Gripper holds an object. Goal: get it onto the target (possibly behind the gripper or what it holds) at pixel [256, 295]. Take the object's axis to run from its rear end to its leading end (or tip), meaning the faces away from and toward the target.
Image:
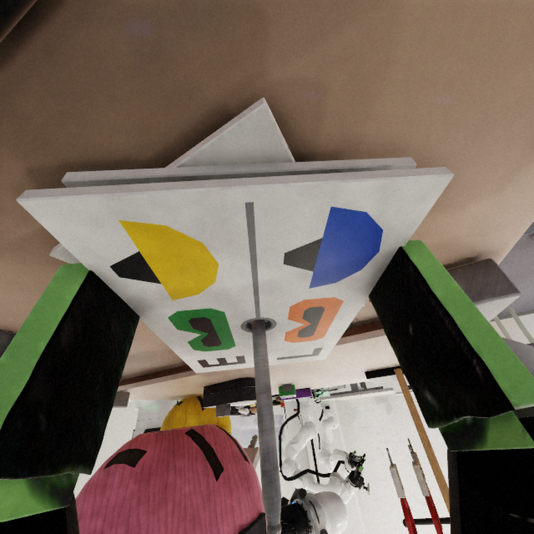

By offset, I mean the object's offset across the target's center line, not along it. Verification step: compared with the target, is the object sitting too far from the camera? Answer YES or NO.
NO

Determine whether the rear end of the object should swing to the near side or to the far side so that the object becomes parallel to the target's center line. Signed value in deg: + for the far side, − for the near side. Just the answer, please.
4
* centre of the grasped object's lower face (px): (258, 317)
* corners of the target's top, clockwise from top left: (55, 178), (420, 162), (316, 330), (198, 342)
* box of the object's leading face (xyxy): [25, 165, 445, 367]
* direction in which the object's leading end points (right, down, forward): [-0.10, -0.78, 0.62]
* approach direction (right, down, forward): [-0.10, -0.83, 0.56]
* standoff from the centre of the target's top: 11 mm
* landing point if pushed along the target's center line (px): (256, 291)
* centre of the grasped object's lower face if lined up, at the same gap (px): (258, 320)
